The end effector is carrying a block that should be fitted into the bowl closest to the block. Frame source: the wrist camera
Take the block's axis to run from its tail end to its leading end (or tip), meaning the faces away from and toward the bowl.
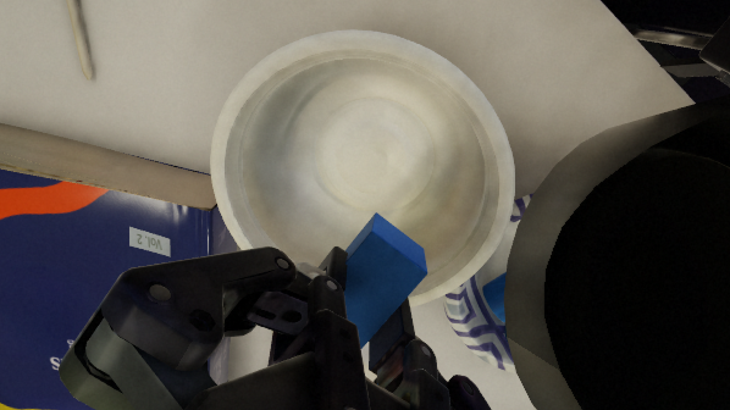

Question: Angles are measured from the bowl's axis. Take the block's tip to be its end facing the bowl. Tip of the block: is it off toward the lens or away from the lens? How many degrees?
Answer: Away from the lens, 13°
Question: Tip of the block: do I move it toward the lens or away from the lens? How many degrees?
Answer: Toward the lens, 13°
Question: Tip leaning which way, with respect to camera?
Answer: Away from the camera.
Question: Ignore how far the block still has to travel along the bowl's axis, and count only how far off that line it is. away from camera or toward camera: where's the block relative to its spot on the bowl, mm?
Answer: away from camera, 29.7 mm
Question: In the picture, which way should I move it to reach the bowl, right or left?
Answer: left
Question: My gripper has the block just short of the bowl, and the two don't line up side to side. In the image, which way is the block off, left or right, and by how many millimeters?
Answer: Right, 13.0 mm
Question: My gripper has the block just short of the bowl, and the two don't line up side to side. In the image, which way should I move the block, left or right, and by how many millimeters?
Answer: Left, 13.0 mm
